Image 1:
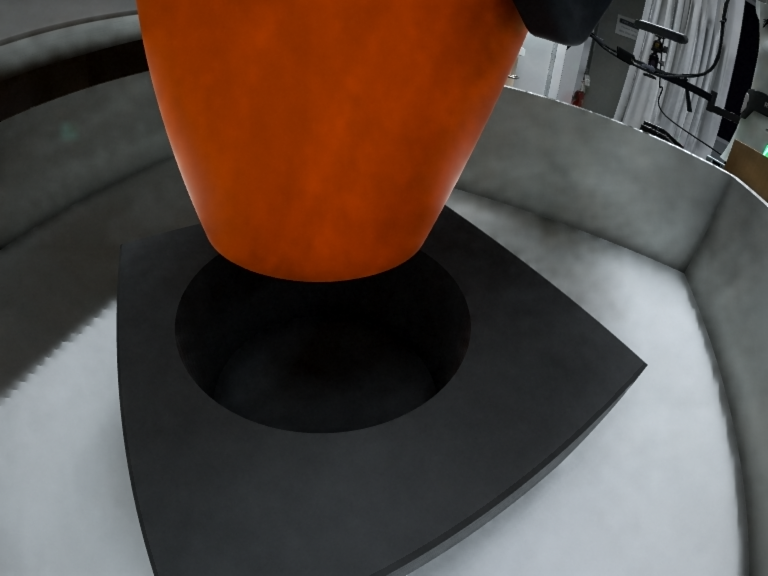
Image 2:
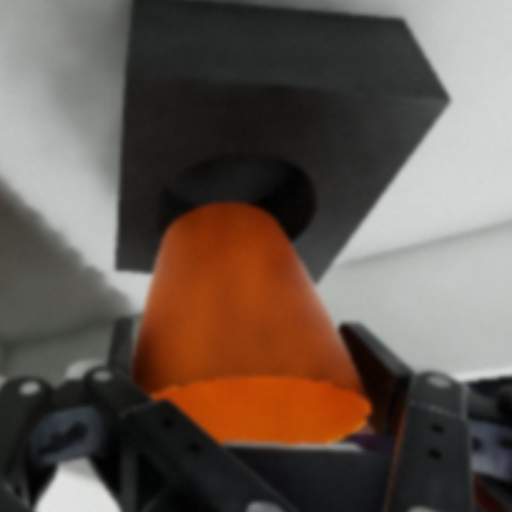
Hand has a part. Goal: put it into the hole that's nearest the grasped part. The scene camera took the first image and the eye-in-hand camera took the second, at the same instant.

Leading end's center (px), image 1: (316, 215)
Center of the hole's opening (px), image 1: (322, 298)
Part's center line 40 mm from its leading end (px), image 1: (330, 35)
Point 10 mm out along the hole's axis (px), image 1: (322, 265)
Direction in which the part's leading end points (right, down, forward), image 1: [-0.14, 0.77, 0.62]
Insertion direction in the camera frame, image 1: [-0.10, 0.78, 0.62]
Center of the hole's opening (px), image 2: (232, 216)
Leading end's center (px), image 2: (220, 243)
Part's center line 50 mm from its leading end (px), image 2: (232, 346)
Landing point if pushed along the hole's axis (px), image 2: (217, 212)
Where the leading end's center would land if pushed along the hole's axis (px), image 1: (316, 279)
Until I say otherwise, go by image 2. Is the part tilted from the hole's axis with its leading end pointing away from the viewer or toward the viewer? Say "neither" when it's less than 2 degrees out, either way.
neither
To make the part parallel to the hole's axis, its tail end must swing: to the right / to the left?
Left
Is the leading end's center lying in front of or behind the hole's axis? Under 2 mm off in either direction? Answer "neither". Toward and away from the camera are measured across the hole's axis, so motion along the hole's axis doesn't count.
In front
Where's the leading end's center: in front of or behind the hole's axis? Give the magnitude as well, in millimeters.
In front, 3.8 mm
